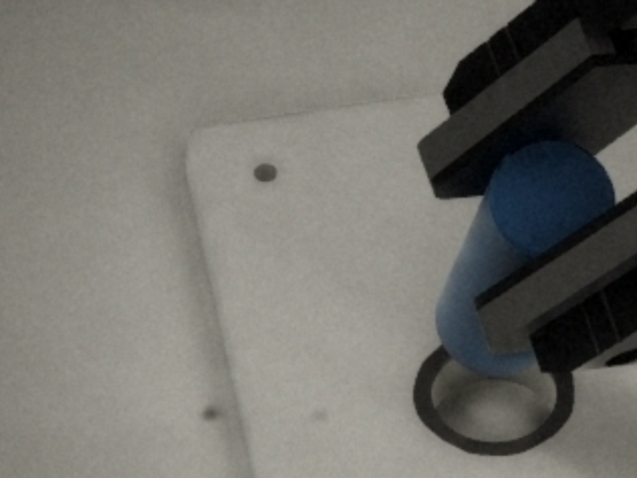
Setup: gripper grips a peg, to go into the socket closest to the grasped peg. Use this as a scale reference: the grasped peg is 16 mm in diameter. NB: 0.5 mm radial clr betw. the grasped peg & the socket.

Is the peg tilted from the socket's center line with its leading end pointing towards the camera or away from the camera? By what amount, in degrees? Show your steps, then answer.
Leading end at (493, 320)
30 mm back along its center line: (528, 249)
If it were straight, that would be at (496, 173)
The difference has a component of 63.7 px towards the camera
At about 5.98 px/mm, that's 63.7 / 5.98 = 10.7 mm
Its upper end leans asin(10.7 / 30) = 21° that way, so its leading end points away from the camera
=> 21 degrees away
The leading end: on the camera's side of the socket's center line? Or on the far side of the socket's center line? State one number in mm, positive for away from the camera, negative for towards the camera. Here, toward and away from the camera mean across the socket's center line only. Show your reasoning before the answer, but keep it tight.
Leading end at (493, 320), socket at (494, 392)
Gap along the axis ≈ 15.7 mm
Pushed straight in, it lands at (492, 393)
Its miss has a component of 0.9 px towards the camera
Scale that way ≈ 5.79 px/mm
Offset = 0.9 / 5.79 = 0.2 mm
=> -0.2
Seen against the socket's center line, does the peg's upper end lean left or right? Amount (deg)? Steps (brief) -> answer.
Leading end at (493, 320)
30 mm back along its center line: (528, 249)
If it were straight, that would be at (496, 173)
The difference has a component of 33.6 px right
At about 7.82 px/mm, that's 33.6 / 7.82 = 4.3 mm
Its upper end leans asin(4.3 / 30) = 8° that way, so its leading end points left
=> 8 degrees right
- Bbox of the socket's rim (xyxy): [431, 342, 556, 441]
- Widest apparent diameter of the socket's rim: 126 px
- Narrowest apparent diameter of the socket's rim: 99 px
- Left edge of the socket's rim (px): (430, 390)
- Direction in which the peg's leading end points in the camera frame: [-0.18, 0.27, 0.95]
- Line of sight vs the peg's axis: 20 degrees
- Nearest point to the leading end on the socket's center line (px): (495, 319)
